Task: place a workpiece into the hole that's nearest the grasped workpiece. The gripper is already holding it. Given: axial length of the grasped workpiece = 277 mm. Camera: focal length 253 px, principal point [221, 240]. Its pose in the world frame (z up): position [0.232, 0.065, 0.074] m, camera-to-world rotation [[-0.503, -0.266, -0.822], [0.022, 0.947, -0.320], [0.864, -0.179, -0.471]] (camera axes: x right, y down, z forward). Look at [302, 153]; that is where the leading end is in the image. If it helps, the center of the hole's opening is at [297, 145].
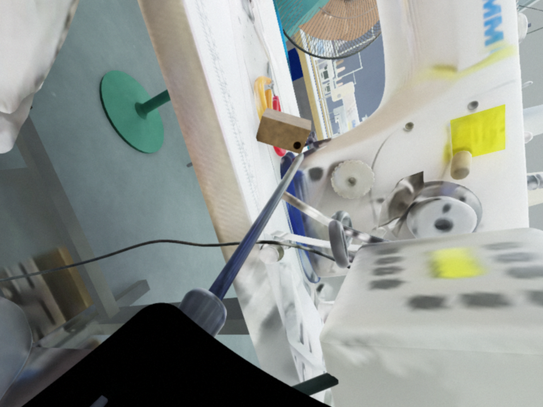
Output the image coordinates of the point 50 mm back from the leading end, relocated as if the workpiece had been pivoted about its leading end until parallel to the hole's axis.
[300, 177]
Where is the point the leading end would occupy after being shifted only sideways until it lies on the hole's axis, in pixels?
[295, 154]
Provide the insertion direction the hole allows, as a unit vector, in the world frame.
[-0.57, -0.82, 0.00]
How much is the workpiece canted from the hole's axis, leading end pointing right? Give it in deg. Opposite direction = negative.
9.0
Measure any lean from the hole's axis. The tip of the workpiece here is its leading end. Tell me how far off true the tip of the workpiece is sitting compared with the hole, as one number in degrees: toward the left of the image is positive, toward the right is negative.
-9.0°
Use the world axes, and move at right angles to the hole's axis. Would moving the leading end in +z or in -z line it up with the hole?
-z
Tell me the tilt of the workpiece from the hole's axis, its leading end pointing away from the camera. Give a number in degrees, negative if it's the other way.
4.4
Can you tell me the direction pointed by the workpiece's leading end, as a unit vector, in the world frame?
[-0.67, -0.73, 0.12]
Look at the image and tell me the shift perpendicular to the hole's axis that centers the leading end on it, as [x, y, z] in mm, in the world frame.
[0.9, -0.6, -5.6]
